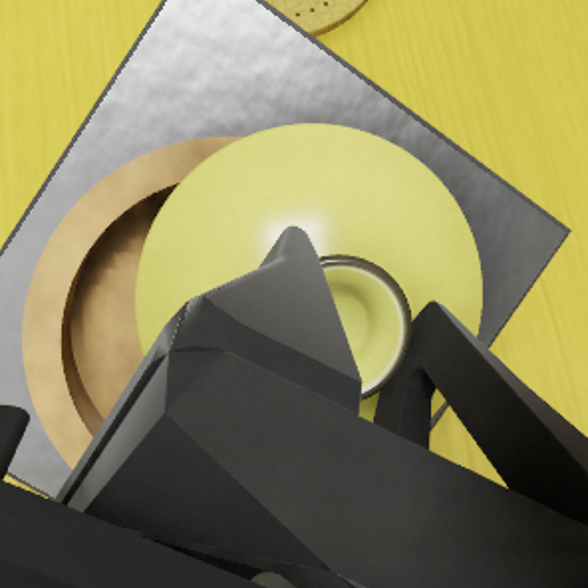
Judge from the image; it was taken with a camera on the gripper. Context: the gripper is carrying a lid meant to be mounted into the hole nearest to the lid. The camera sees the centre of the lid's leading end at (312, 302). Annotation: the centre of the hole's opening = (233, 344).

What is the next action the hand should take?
Move the lid 16.6 mm left and 11.6 mm toward the bottom of the picture. Then slide it straight in.
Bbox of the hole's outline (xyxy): [61, 175, 395, 502]
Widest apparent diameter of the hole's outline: 337 px
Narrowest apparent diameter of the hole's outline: 325 px
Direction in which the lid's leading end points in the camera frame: [-0.15, -0.19, 0.97]
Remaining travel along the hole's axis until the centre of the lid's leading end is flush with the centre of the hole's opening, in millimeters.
Can't tell exactly from nearly end-on: probably 0 to 18 mm. A look from the side would settle it.
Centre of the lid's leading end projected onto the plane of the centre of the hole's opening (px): (304, 293)
